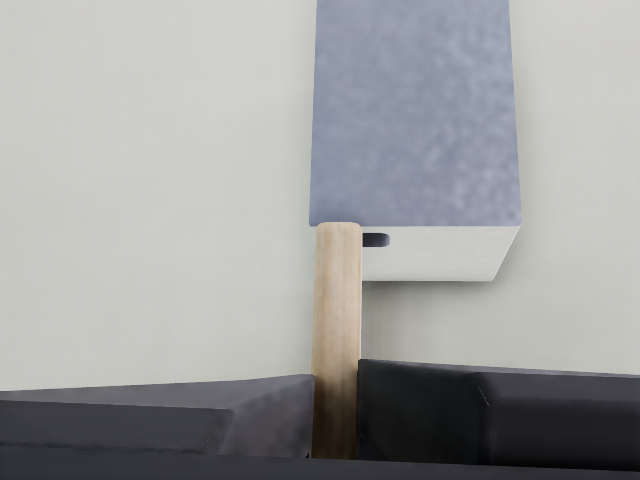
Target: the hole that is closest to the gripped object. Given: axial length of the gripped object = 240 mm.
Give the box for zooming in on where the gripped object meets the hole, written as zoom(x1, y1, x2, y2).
zoom(220, 150, 470, 400)
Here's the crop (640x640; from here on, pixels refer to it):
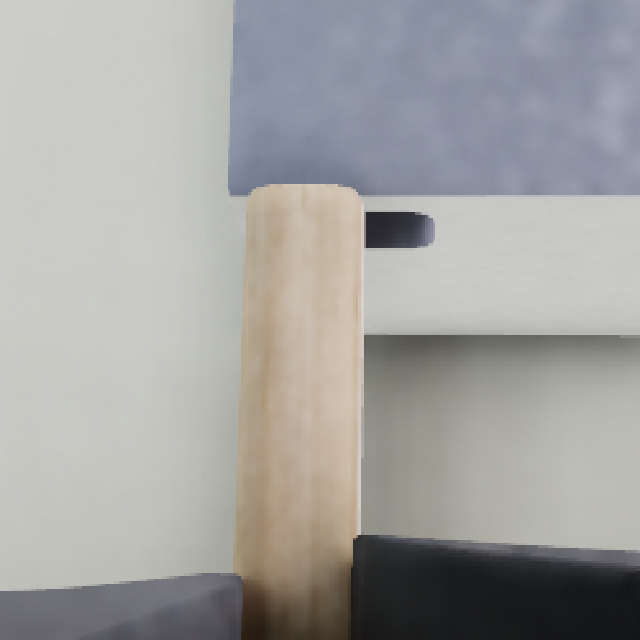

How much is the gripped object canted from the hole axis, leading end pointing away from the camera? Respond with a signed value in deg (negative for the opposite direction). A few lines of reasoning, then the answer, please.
If it were straight, the gripped object would be seen about 71° from end-on
It's seen about 67° from end-on
Its rear end leans 71 - 67 = 4° toward the camera, so its leading end points away from the camera
Answer: +4

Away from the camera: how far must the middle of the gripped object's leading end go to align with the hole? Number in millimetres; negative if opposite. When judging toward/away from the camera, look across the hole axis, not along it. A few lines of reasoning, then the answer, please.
Leading end at (306, 203), hole at (375, 230)
Gap along the axis ≈ 0.7 mm
Pushed straight in, it lands at (306, 194)
Its miss has a component of 35.8 px toward the camera
Scale that way ≈ 4.82 px/mm
Offset = 35.8 / 4.82 = 7.4 mm
Answer: +7.4

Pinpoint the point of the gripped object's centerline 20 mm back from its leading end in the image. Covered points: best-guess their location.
(298, 502)

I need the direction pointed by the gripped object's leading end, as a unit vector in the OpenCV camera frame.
[0.03, -0.93, 0.37]
